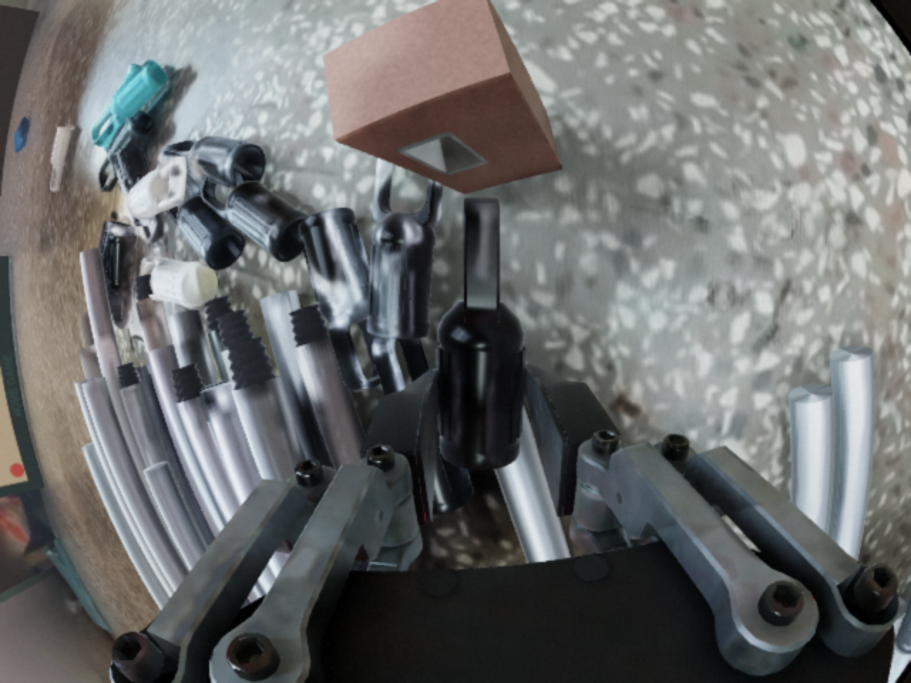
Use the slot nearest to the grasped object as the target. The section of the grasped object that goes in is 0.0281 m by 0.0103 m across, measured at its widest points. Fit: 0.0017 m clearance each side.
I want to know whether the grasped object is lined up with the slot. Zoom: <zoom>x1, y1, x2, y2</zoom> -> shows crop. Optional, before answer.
<zoom>340, 0, 860, 520</zoom>
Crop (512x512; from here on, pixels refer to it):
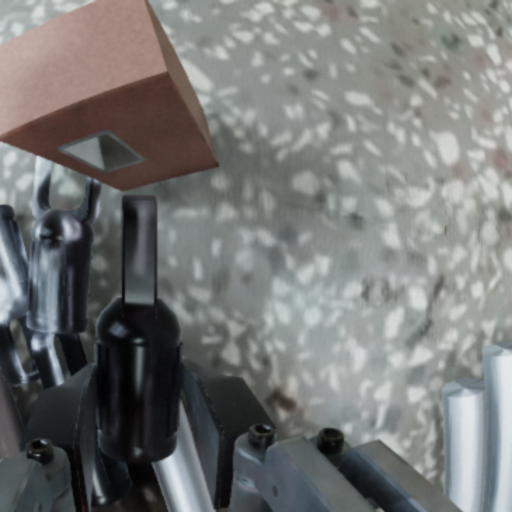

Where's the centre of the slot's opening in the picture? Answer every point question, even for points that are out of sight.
(105, 154)

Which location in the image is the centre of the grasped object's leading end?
(138, 197)

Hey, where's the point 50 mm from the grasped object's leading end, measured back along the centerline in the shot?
(135, 355)

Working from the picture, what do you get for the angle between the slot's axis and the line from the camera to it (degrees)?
71°

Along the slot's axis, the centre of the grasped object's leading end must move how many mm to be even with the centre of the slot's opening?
15.5 mm

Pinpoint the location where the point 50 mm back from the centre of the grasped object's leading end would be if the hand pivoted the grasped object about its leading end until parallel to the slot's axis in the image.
(171, 356)

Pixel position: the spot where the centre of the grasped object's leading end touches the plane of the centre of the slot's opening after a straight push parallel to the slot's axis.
(128, 151)

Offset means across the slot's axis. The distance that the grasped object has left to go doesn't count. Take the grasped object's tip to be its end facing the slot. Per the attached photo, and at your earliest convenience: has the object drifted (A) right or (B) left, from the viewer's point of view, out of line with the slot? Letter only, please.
A

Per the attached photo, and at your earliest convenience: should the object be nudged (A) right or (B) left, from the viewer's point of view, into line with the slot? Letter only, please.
B

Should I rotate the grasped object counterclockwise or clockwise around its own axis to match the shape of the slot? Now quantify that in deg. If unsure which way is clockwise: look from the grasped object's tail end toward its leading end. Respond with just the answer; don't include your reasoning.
Counterclockwise, 18°

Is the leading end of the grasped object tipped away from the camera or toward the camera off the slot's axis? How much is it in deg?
Toward, 5°

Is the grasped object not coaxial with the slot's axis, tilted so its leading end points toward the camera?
Yes

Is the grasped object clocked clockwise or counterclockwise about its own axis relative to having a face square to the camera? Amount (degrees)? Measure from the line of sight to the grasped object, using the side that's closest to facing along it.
0°

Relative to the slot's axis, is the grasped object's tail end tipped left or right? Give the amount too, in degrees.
Left, 13°

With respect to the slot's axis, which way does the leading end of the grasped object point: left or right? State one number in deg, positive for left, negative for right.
-13
